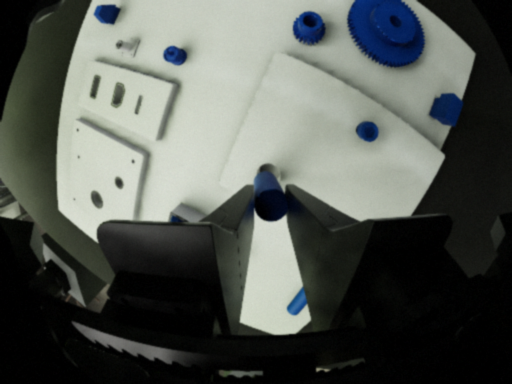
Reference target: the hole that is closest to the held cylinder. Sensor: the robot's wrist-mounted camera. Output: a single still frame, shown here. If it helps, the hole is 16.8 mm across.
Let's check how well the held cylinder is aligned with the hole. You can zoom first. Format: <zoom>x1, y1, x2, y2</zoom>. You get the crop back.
<zoom>200, 140, 300, 240</zoom>
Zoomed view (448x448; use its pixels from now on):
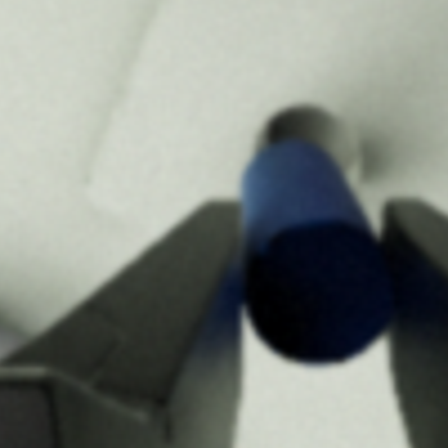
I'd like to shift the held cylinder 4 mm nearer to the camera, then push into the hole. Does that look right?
No. Swing the held cylinder's tail end 8° to the left and 9° further from the camera, pivoting on its leading end. Then make that move, and push it straight in.
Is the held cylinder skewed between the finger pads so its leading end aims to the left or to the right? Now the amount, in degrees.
1° left
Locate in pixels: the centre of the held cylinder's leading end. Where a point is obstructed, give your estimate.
[292, 191]
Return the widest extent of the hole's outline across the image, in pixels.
107
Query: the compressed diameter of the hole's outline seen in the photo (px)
101
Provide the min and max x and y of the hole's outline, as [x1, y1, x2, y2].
[254, 105, 360, 207]
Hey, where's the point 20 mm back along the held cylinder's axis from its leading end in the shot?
[301, 224]
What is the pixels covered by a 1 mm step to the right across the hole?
6.4
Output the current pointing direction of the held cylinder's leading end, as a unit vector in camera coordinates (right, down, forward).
[-0.02, -0.26, 0.97]
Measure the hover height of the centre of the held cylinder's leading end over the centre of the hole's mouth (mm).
7
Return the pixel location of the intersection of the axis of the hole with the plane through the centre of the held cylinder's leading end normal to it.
[301, 171]
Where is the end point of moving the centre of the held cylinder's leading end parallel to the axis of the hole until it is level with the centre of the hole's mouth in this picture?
[297, 177]
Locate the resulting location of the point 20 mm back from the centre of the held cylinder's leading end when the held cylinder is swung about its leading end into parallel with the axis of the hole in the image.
[274, 238]
